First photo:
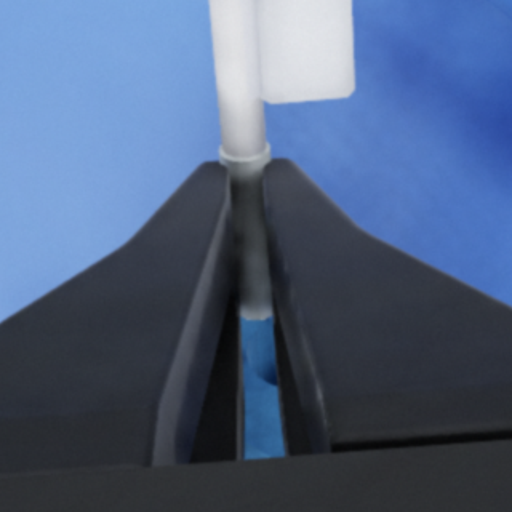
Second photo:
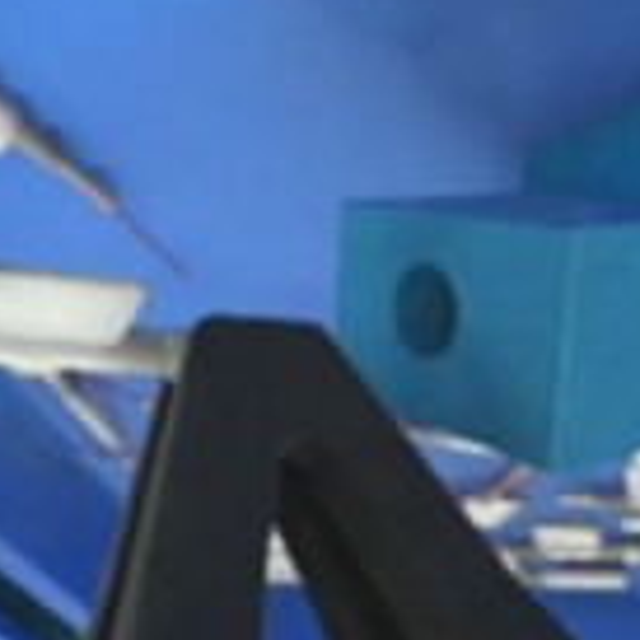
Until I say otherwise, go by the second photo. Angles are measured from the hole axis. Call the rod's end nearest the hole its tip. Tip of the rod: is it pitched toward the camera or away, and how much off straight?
Toward, 6°
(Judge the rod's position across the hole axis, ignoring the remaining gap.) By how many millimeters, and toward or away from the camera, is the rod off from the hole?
2.1 mm away from the camera.
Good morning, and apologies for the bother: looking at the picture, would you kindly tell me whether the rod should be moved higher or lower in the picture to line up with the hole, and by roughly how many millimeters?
Higher, by 4.8 mm
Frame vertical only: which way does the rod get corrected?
Toward the top
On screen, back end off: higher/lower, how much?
Higher, 12°
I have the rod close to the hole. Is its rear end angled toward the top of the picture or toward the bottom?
Top
